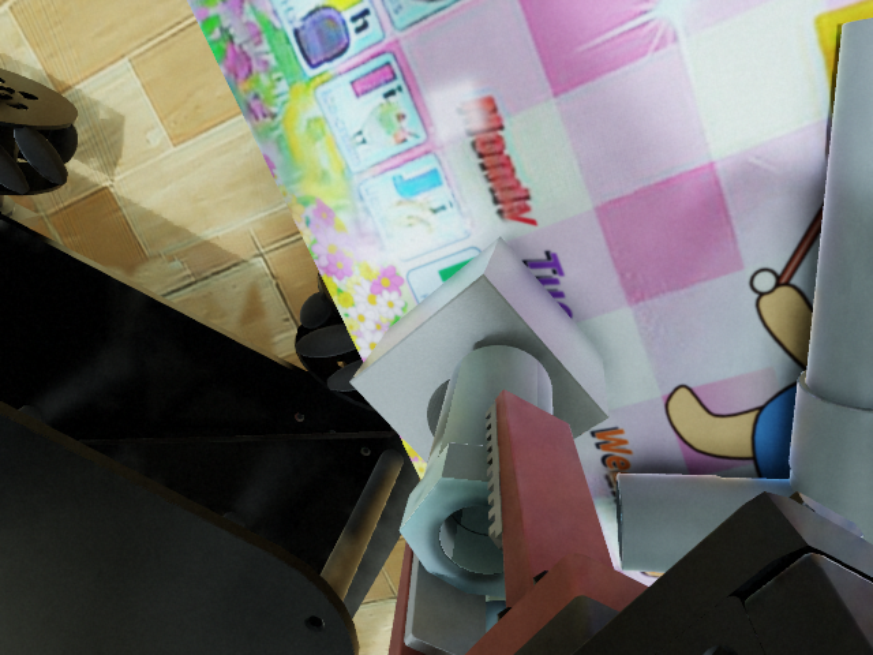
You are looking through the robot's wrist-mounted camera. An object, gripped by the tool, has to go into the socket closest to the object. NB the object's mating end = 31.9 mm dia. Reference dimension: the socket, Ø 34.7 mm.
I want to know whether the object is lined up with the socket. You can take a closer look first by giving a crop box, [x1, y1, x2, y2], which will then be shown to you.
[280, 250, 670, 640]
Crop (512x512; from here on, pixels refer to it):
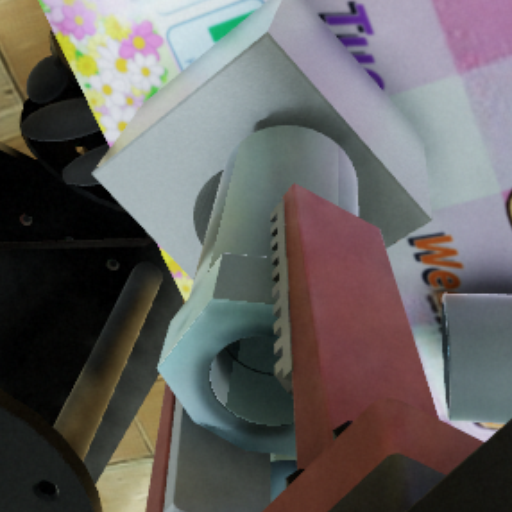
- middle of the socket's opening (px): (258, 223)
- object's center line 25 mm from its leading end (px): (282, 246)
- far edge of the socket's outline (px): (245, 277)
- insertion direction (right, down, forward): [0.20, -0.37, 0.91]
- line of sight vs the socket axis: 31 degrees
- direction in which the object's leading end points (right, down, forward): [0.15, -0.41, 0.90]
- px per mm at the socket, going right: 3.9
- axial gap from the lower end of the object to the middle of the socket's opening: 11 mm
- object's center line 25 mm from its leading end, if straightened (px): (276, 241)
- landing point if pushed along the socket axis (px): (293, 164)
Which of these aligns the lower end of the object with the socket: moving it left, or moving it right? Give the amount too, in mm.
5 mm left
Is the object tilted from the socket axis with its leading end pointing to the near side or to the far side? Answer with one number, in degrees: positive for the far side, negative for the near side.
-2
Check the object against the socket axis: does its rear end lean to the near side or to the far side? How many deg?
2 degrees to the far side
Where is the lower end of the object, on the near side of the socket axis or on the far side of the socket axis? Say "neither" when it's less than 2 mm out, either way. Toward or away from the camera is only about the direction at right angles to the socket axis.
near side
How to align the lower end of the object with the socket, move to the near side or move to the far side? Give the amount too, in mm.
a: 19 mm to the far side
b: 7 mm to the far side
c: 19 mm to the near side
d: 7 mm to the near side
a
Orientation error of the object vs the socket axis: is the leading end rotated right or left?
left
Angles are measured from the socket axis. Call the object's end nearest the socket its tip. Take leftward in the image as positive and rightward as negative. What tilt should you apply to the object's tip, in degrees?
-3°
